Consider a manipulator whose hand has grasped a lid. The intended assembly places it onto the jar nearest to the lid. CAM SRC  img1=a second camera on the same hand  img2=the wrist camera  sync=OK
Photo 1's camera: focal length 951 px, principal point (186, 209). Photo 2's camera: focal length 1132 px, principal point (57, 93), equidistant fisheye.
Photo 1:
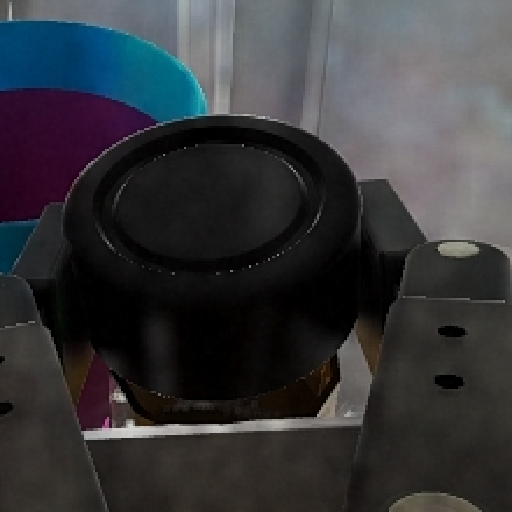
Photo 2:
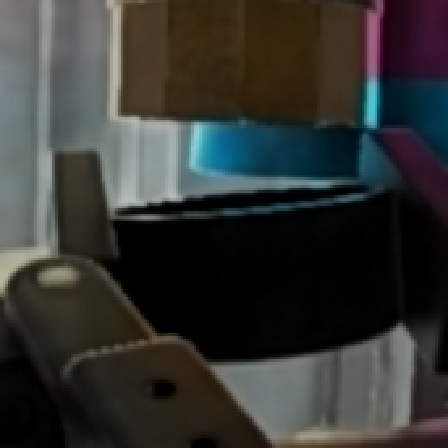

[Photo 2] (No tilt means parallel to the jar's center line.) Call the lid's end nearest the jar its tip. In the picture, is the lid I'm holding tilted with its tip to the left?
Yes
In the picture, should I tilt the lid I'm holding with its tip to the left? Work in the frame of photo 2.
No
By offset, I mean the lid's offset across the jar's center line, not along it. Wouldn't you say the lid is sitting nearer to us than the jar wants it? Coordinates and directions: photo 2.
No
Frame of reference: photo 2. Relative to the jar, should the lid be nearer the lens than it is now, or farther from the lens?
Nearer
